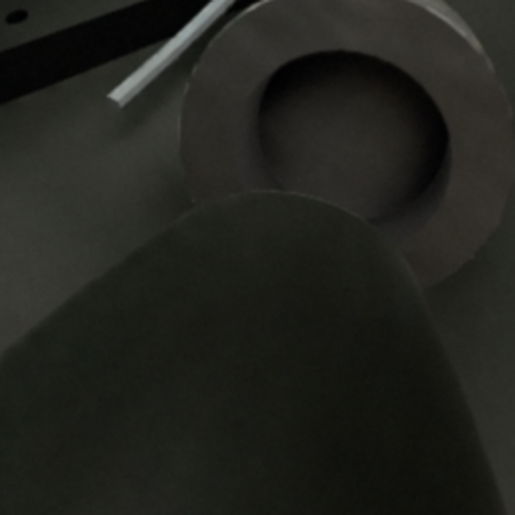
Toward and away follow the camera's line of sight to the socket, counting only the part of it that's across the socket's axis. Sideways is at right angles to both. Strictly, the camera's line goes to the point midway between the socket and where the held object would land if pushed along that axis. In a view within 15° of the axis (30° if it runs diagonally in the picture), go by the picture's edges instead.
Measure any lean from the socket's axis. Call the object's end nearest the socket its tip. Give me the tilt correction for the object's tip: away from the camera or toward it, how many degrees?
Away from the camera, 8°
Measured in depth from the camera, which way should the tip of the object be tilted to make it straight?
Away from the camera
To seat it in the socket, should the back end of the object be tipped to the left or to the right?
left
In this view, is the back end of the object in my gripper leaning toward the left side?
No
